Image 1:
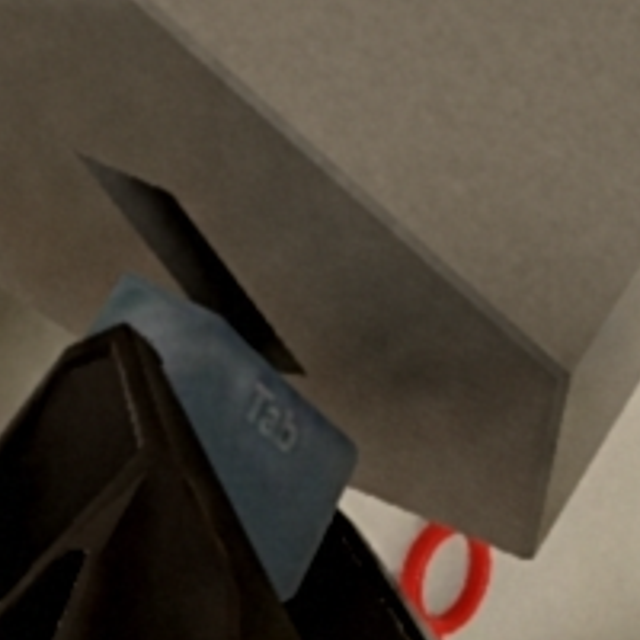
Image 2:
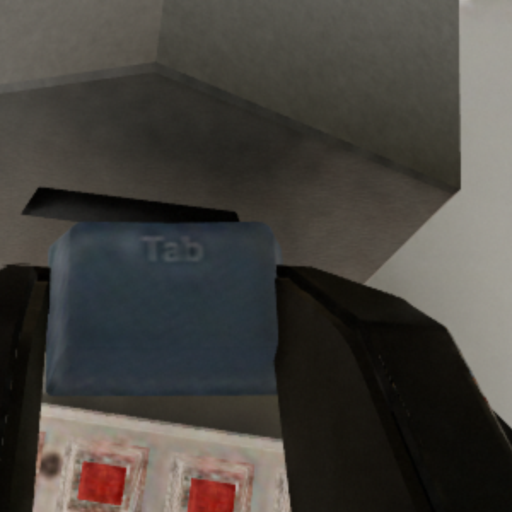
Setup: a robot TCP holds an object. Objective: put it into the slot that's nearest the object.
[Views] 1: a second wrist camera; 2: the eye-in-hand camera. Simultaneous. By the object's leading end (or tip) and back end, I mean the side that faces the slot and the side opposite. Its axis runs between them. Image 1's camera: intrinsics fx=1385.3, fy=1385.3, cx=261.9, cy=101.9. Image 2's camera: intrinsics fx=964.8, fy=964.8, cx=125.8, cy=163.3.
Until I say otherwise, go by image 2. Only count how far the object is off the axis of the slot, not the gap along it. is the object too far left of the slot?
no
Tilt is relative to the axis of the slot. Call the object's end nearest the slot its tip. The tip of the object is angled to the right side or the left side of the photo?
It is angled to the left side.
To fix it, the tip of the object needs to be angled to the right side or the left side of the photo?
It needs to be angled to the right side.
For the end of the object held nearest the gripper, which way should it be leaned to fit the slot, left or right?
left
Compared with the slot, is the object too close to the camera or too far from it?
Too close
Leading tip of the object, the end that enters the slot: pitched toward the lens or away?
Away
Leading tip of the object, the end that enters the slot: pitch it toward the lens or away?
Toward the lens
